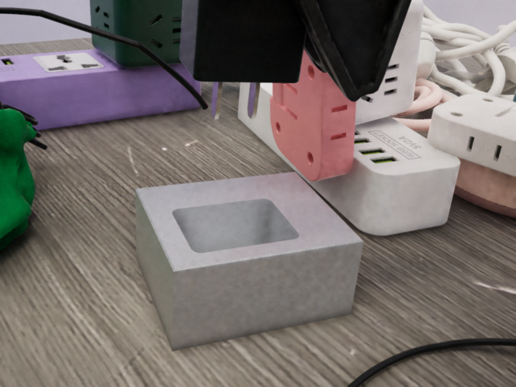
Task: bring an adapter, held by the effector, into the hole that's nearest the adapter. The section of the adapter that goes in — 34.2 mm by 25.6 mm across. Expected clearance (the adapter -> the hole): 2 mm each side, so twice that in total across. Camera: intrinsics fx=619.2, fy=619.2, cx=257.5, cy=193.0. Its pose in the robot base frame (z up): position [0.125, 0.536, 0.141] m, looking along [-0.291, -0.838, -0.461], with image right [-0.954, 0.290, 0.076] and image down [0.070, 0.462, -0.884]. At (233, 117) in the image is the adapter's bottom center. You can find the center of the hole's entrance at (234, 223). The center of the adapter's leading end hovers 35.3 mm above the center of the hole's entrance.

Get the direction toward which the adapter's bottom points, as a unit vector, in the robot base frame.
[0.04, 0.00, -1.00]
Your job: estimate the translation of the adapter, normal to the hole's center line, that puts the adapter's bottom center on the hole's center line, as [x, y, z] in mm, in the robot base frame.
[-0.1, 9.7, 0.0]
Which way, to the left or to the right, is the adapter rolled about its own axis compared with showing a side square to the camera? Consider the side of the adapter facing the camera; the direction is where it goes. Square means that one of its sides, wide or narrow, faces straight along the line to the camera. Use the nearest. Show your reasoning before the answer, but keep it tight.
Across its bottom, its midline runs from (212, 117) to (253, 117)
Square to the camera, that would run from (211, 115) to (254, 120)
So it's rolled about 18° to the right
Final answer: right
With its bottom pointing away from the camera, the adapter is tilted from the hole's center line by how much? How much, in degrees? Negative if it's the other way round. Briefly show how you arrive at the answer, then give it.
If it were straight, the adapter would be seen about 69° from end-on
It's seen about 70° from end-on
Its tail end leans 70 - 69 = 1° further from the camera, so its bottom points nearer to the camera
Final answer: -1
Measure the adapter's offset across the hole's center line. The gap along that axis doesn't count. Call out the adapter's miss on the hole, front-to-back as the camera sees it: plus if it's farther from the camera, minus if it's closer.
+9.3 mm
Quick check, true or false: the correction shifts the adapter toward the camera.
True
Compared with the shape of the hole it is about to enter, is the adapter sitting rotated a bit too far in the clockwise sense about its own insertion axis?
Yes
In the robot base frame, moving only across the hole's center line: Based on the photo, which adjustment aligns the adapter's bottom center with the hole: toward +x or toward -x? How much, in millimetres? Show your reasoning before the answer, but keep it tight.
Move to the right ≈ 2.8 mm, along [-0.96, 0.28, 0.00]
Move further from the camera ≈ -9.3 mm, along [-0.28, -0.96, 0.00]
x: 2.8 × -0.96 + -9.3 × -0.28 = -0.1 mm
Final answer: -x, 0.1 mm
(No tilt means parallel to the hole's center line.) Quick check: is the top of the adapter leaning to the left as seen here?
No.
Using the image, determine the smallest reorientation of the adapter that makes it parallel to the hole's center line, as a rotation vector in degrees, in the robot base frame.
[0, 2, 0]
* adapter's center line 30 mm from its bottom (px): (242, 27)
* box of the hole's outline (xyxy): [170, 197, 302, 254]
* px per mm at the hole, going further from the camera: 1.5
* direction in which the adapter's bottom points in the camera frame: [-0.11, 0.89, 0.44]
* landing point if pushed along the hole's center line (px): (227, 210)
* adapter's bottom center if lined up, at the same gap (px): (241, 128)
